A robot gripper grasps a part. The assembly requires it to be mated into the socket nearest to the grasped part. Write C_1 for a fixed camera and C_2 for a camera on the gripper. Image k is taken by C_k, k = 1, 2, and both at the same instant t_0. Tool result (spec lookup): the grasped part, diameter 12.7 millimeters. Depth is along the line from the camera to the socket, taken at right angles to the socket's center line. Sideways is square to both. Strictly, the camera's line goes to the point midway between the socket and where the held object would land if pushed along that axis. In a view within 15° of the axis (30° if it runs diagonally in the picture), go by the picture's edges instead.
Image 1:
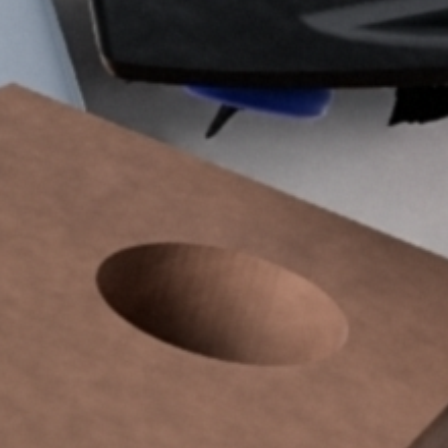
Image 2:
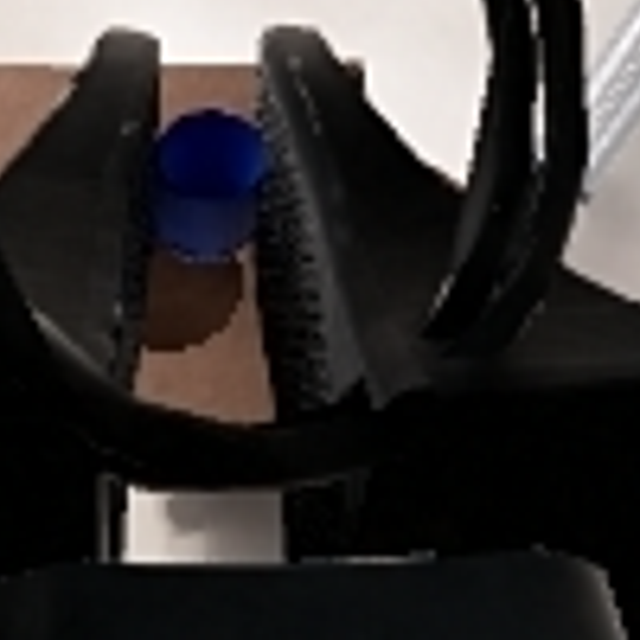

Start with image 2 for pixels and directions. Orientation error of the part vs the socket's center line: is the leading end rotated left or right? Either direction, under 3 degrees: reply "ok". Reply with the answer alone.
left
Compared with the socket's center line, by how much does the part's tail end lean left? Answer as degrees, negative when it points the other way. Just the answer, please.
-15
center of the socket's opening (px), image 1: [223, 301]
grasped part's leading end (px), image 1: [251, 104]
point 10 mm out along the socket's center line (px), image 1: [257, 167]
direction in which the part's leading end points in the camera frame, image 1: [-0.21, 0.97, 0.12]
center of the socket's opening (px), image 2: [171, 283]
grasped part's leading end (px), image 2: [204, 224]
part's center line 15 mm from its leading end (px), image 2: [211, 161]
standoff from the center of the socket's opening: 12 mm
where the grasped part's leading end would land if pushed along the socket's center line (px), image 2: [222, 256]
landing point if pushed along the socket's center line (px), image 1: [213, 256]
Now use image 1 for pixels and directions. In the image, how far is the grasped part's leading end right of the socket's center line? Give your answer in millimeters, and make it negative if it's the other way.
-1
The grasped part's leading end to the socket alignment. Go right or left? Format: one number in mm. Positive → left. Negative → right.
-1
